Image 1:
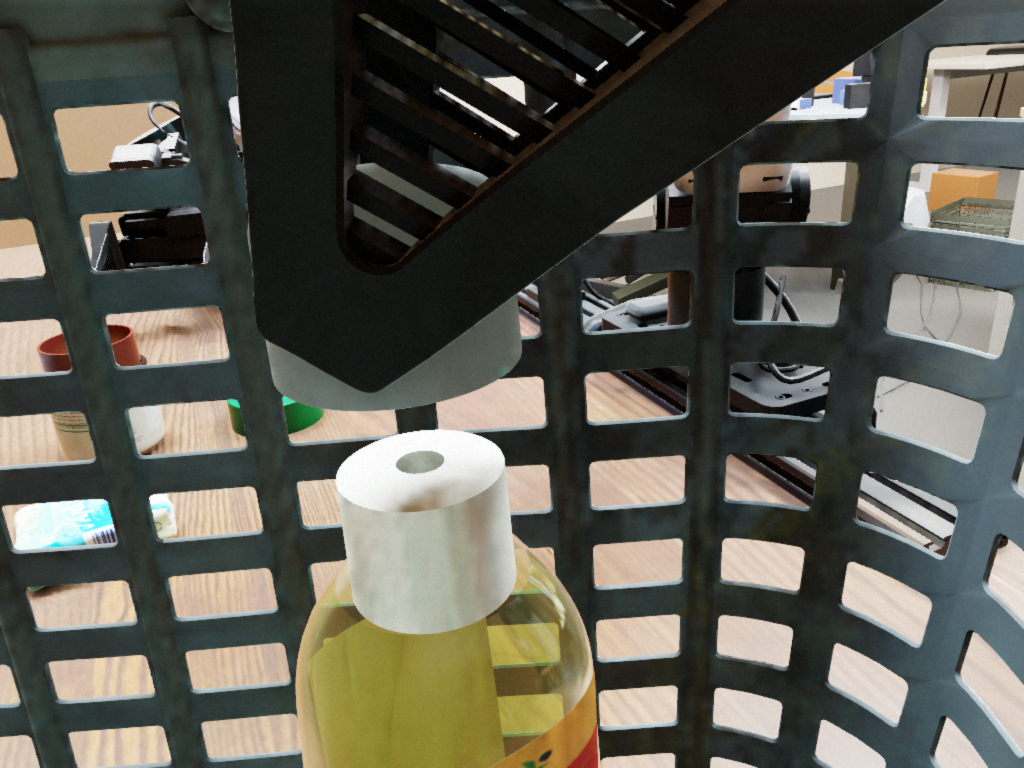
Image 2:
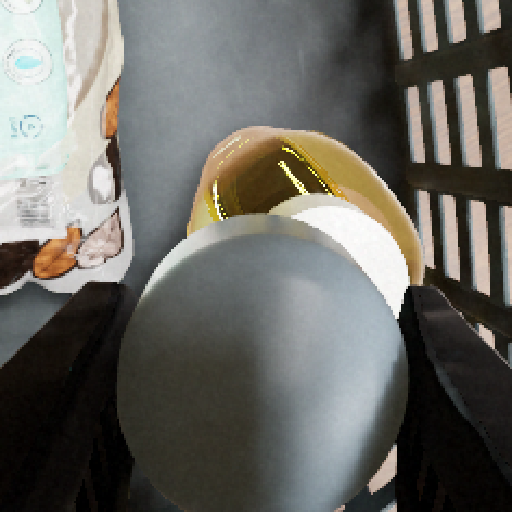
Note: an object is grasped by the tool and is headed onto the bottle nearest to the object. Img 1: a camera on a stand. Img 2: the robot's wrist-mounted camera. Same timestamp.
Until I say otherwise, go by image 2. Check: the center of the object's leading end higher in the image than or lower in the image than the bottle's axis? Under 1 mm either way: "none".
lower

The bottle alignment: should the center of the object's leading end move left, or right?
right

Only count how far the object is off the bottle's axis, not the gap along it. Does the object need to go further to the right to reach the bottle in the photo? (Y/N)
Y
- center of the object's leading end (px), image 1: [399, 359]
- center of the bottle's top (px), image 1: [420, 462]
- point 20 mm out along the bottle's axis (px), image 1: [405, 348]
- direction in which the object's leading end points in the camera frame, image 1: [0.07, 0.92, 0.39]
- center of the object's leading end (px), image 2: [259, 336]
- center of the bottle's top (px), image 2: [329, 289]
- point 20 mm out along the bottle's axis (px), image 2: [345, 317]
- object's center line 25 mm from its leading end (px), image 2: [265, 396]
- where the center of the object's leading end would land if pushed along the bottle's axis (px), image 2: [255, 300]
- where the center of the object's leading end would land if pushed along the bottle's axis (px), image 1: [418, 502]
